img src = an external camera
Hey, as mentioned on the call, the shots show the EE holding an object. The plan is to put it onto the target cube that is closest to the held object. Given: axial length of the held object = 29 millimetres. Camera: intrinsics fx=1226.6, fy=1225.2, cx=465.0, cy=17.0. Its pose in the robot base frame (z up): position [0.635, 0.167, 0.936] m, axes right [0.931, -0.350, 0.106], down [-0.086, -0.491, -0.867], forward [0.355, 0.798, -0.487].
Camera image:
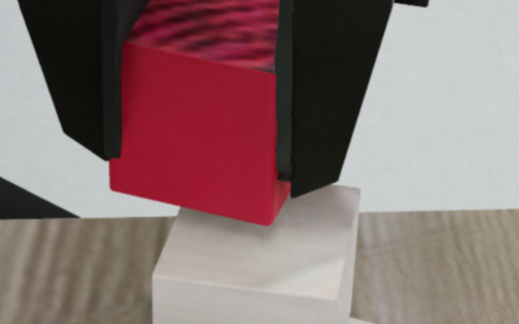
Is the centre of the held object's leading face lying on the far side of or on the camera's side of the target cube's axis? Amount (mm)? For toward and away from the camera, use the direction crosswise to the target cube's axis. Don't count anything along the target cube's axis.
far side, 12.7 mm

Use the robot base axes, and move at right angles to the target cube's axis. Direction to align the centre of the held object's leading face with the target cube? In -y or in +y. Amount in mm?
-y, 13.9 mm

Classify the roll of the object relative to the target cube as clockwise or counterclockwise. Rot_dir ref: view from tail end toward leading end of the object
clockwise

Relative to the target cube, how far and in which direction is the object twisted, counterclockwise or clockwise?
It's twisted 8.4° clockwise.

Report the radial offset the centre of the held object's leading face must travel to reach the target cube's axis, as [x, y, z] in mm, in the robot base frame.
[4.4, -13.9, 0.0]

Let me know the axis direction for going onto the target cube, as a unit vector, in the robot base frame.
[0.00, 0.00, -1.00]

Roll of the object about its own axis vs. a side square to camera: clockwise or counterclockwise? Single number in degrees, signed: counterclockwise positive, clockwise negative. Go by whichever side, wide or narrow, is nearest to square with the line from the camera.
-21.0

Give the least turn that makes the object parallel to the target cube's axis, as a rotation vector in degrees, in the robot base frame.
[0, 0, 0]

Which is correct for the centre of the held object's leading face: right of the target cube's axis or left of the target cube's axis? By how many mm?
left, 7.3 mm

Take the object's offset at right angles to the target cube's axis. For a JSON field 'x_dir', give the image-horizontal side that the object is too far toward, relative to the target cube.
left
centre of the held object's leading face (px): [220, 160]
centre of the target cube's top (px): [262, 227]
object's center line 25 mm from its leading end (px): [223, 37]
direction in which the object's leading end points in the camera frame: [-0.11, 0.87, 0.49]
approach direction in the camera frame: [-0.11, 0.87, 0.49]
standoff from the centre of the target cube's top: 4.7 mm
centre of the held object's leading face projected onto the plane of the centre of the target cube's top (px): [220, 181]
